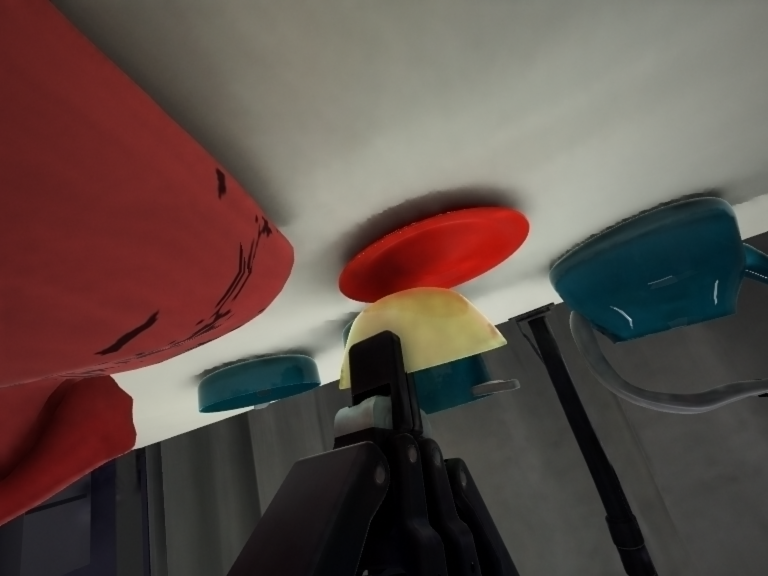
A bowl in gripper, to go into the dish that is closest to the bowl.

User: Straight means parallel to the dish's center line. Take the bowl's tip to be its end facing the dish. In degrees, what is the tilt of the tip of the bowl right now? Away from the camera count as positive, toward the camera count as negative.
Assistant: -6°
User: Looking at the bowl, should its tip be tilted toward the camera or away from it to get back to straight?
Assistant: away
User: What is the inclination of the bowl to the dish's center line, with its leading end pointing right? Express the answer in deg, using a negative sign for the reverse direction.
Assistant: 1
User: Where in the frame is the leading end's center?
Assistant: [401, 296]
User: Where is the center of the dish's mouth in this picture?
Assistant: [430, 266]
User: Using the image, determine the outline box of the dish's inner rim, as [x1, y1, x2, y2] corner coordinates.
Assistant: [349, 219, 512, 298]
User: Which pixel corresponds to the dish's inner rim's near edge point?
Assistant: [424, 229]
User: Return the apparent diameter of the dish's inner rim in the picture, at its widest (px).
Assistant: 171
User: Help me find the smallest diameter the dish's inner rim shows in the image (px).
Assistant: 60
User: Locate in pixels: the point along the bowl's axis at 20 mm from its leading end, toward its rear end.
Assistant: [412, 334]
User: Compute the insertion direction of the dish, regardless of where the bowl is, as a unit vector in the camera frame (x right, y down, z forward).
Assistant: [-0.26, -0.91, 0.32]
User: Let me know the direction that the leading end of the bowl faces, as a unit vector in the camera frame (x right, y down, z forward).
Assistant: [-0.26, -0.94, 0.22]
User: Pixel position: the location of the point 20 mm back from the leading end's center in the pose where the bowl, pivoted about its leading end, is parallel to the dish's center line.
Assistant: [413, 333]
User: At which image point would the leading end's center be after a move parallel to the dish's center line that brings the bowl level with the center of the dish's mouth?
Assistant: [395, 276]
